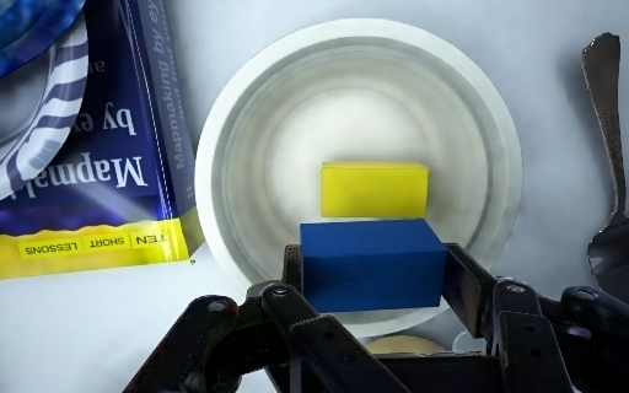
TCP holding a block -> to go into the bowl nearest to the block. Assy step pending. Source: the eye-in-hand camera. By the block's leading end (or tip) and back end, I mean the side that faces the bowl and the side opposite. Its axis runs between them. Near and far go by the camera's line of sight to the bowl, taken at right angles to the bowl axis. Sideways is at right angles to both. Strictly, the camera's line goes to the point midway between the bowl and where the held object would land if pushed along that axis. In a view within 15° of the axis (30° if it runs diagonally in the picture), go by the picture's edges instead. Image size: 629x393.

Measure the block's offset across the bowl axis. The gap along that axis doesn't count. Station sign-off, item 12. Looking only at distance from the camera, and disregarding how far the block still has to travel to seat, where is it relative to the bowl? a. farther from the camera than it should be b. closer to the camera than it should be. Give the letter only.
a
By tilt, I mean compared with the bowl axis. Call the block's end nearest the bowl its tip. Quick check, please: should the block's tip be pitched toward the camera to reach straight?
No
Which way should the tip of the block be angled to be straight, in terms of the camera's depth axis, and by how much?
Away from the camera, 11°
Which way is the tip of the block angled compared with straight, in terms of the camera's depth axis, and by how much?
Toward the camera, 11°
